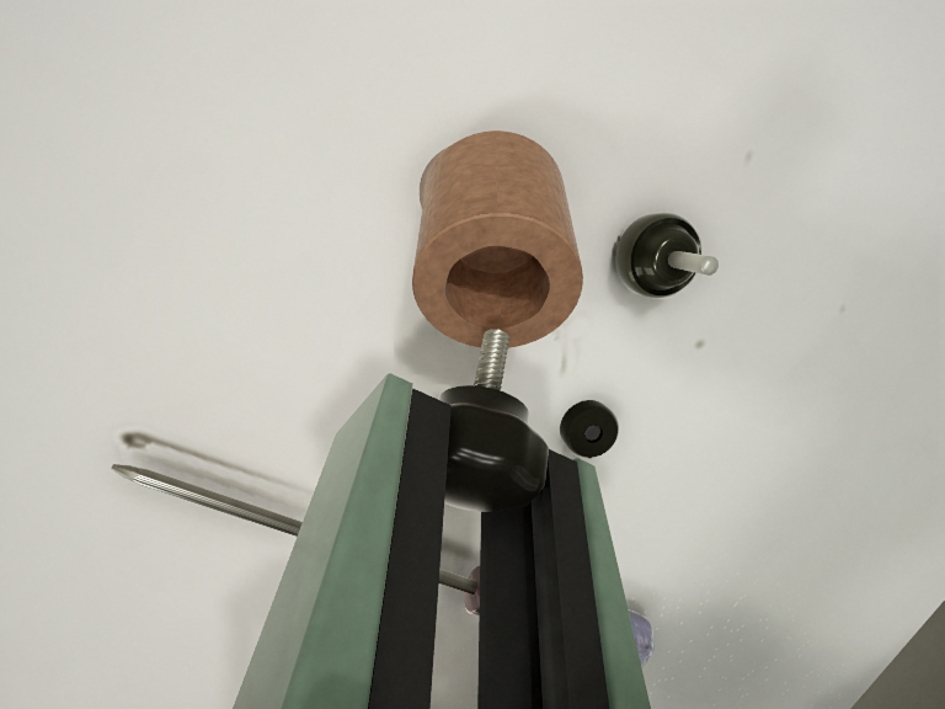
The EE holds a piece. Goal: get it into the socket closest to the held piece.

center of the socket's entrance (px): (497, 289)
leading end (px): (496, 337)
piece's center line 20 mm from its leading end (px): (480, 421)
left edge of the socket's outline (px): (444, 291)
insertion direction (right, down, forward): [0.01, -0.72, 0.70]
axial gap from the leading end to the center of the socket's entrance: 12.6 mm
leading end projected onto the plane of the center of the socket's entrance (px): (495, 299)
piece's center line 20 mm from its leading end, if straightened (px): (498, 411)
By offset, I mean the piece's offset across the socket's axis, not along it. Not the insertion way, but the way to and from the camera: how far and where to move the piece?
2.7 mm closer to the camera
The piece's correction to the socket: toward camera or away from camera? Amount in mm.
Toward camera, 2.7 mm.
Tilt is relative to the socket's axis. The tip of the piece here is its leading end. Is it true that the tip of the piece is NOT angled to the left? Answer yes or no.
yes
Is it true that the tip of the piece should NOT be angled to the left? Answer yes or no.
no
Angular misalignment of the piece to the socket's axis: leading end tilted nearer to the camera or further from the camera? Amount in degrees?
11° nearer
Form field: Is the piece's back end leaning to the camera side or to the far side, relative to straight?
The back end leans 11° to the far side.
